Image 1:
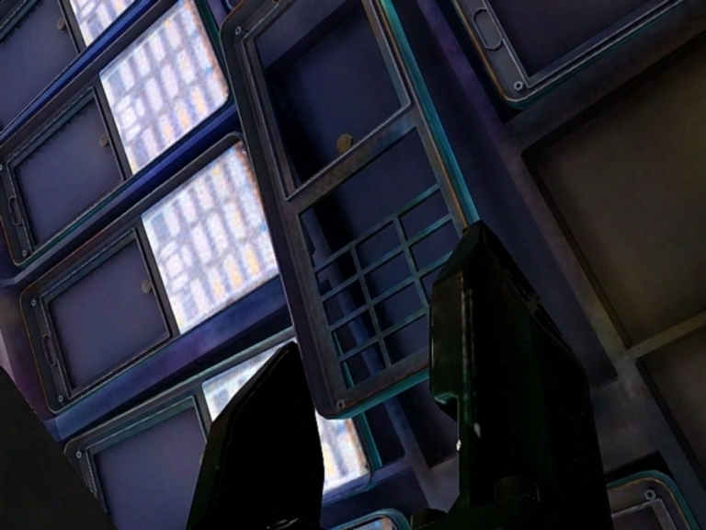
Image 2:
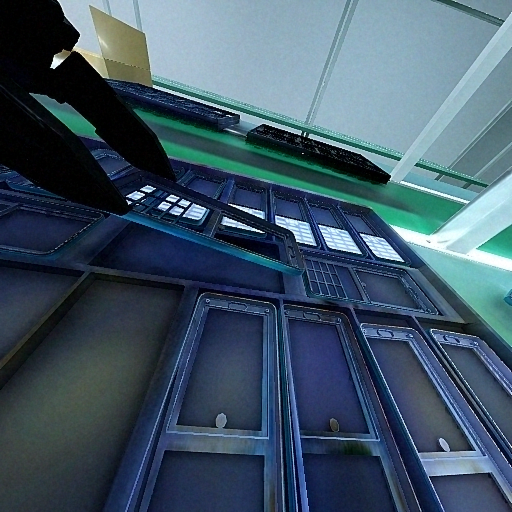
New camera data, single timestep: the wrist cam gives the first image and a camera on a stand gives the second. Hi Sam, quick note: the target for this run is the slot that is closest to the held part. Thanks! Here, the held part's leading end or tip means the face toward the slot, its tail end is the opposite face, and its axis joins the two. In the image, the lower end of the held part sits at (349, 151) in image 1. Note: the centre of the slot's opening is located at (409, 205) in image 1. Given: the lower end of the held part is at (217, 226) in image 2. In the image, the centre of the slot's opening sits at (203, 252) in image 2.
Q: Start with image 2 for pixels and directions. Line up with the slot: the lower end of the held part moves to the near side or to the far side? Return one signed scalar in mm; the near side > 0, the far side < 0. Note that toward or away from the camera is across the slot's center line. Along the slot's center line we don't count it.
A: -4.3

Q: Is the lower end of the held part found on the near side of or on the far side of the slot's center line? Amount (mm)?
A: near side, 4.3 mm

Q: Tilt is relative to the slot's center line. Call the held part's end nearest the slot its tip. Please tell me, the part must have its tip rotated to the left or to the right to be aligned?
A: To the right.

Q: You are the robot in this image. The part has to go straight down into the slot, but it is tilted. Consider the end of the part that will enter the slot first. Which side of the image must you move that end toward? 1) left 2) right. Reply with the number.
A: 2

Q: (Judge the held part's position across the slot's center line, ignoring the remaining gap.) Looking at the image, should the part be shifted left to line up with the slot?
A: Yes

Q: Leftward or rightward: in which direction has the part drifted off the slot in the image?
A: Rightward

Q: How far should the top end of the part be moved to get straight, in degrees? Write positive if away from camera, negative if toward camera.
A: -4°

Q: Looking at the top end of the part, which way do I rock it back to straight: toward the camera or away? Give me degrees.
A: Toward the camera, 4°

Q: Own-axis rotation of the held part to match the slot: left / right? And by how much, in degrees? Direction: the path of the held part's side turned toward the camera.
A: right, 1°
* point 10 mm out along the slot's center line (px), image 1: (394, 200)
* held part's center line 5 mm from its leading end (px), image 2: (219, 221)
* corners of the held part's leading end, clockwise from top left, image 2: (82, 205), (142, 179), (289, 238), (300, 279)
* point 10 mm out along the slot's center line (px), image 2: (204, 243)
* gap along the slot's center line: 30.9 mm
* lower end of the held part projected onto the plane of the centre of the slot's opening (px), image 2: (215, 256)
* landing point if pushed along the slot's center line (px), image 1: (401, 171)

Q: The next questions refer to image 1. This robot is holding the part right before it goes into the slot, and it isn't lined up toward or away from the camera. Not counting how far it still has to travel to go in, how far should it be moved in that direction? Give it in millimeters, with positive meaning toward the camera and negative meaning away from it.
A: +6.1 mm

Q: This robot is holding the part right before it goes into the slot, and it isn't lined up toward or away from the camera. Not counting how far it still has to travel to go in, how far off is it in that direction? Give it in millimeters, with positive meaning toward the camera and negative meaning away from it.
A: -6.1 mm
